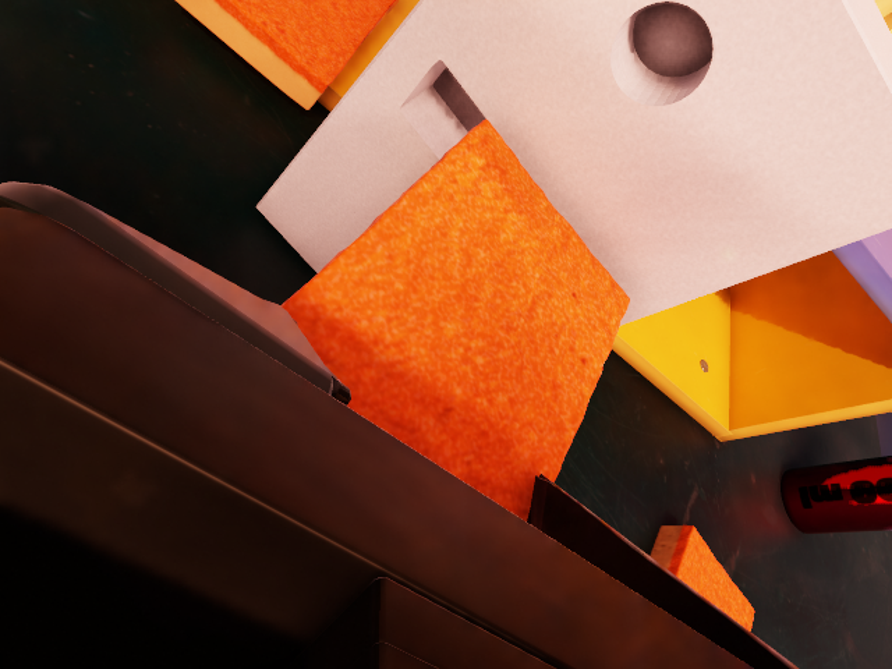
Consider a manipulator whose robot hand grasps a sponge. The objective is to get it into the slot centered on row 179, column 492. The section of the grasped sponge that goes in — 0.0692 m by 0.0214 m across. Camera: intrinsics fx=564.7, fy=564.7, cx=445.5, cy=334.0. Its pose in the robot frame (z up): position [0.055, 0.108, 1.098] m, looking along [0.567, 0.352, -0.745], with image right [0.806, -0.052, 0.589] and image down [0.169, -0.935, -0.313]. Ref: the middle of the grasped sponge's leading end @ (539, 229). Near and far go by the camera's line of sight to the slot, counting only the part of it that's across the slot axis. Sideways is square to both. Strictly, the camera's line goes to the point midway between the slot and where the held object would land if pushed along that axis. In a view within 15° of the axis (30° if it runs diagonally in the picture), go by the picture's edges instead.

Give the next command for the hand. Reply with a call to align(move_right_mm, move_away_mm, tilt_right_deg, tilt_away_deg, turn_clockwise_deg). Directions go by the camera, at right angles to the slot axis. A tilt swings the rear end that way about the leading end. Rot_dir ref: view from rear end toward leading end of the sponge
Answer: align(-20.5, 0.4, 0, 1, 1)
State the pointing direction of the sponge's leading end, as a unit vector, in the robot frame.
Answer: [0.63, 0.78, -0.02]
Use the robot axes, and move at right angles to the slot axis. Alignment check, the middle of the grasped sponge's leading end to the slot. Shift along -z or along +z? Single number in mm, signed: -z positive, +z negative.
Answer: 5.0
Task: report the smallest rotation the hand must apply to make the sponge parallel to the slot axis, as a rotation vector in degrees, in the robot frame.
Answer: [1, -1, 0]
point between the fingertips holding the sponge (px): (392, 419)
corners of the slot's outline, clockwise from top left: (440, 58), (588, 252), (535, 278), (396, 106)
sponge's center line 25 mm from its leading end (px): (507, 275)
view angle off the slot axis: 36°
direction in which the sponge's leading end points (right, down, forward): [0.46, -0.62, 0.64]
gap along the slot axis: 4.6 mm
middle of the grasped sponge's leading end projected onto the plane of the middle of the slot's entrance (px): (544, 221)
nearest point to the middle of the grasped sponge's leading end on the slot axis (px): (485, 186)
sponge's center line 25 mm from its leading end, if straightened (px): (506, 276)
